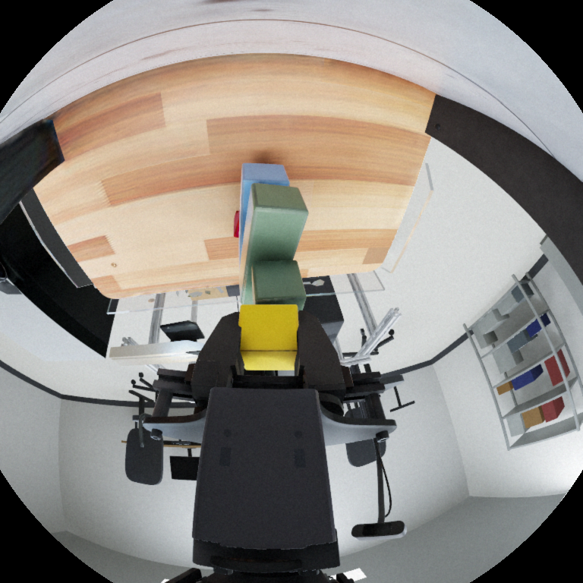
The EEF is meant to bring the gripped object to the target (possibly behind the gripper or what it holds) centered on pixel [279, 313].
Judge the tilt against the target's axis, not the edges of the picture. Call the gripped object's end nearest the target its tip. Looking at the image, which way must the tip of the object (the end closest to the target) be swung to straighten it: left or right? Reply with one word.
left
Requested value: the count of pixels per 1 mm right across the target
1.7
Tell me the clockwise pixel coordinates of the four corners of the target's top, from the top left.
[255, 300], [307, 296], [299, 323], [255, 327]
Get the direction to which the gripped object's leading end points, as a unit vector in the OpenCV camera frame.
[-0.03, -0.79, 0.61]
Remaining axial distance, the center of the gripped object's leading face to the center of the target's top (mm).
4.5 mm
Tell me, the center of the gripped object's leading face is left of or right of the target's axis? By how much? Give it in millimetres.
left, 6.0 mm
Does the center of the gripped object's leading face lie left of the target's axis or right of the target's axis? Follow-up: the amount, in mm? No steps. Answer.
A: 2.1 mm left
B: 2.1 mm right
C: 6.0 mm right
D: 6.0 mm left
D
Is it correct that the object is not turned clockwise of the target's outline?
Yes
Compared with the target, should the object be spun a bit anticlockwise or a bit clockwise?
clockwise
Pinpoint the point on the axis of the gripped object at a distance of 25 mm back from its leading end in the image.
[269, 359]
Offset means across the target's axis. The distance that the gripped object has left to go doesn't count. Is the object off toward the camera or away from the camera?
toward the camera
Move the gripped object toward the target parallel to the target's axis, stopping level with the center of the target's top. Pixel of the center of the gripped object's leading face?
[269, 311]
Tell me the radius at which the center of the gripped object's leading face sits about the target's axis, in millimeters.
7.0 mm
